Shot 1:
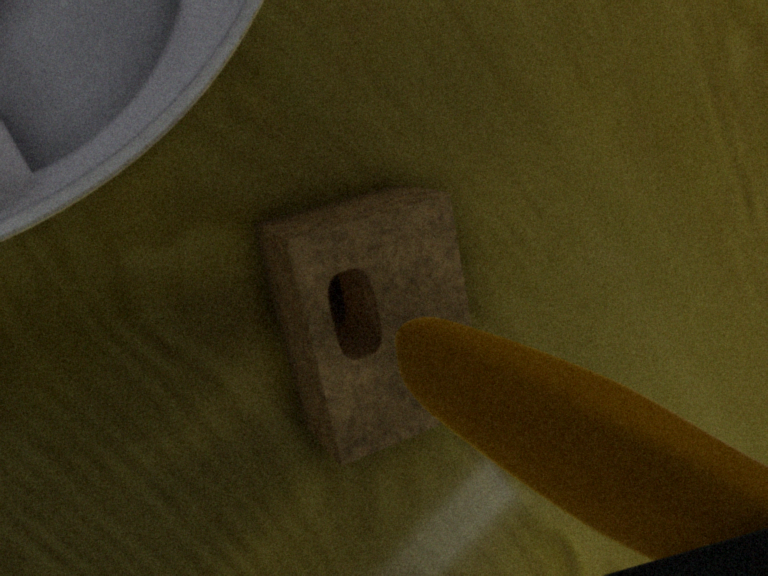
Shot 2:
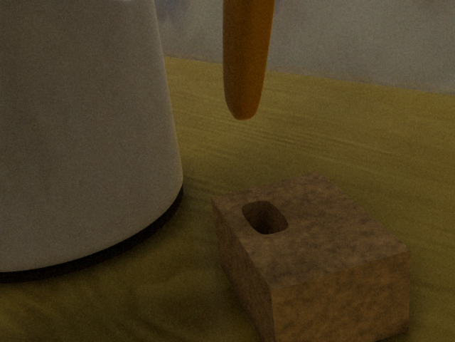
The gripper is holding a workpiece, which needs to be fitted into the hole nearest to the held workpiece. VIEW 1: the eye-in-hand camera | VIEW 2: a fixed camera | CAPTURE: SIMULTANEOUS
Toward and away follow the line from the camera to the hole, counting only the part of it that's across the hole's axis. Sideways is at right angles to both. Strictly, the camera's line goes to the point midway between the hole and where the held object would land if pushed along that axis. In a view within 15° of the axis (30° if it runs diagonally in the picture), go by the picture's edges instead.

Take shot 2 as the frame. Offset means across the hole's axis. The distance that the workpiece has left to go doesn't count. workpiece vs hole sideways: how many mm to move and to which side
4.2 mm, right
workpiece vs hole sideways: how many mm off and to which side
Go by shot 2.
4.2 mm, left
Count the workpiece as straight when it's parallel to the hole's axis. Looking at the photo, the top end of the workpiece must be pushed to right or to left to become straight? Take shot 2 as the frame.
left
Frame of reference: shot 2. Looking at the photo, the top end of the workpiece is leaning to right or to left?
right
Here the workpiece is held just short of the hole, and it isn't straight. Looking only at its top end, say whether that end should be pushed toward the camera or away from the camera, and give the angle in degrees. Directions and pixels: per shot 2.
Away from the camera, 3°
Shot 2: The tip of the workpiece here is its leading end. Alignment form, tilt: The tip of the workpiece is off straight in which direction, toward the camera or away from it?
The tip is off straight by 3° away from the camera.
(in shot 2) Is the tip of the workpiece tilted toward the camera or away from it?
away
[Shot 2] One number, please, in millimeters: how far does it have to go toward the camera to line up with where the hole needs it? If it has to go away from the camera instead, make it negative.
+1.5 mm
